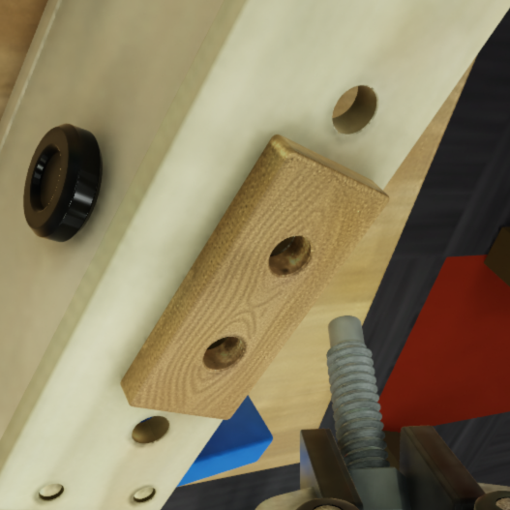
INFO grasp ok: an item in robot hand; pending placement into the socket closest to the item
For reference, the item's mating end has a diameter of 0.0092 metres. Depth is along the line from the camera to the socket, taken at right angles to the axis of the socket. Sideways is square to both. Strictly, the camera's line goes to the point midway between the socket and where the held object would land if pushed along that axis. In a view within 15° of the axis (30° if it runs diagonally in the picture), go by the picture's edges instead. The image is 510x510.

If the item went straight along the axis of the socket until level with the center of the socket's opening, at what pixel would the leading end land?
(291, 257)
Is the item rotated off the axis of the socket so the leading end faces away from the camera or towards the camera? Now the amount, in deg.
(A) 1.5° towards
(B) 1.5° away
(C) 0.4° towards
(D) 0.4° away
A
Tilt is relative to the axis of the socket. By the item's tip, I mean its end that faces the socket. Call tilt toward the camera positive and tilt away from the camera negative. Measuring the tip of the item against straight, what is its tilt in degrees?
+1.5°
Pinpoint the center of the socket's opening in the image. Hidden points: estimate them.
(290, 256)
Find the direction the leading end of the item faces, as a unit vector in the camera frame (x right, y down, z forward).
[-0.04, -0.86, 0.50]
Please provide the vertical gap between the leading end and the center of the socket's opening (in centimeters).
3.0
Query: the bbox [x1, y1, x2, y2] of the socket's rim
[269, 236, 311, 276]
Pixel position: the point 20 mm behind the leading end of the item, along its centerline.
(354, 393)
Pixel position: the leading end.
(344, 323)
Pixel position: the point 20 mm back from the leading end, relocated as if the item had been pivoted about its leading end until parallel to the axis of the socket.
(386, 376)
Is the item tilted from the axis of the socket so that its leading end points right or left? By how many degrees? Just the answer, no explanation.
25.1° right
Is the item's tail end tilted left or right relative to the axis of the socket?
left
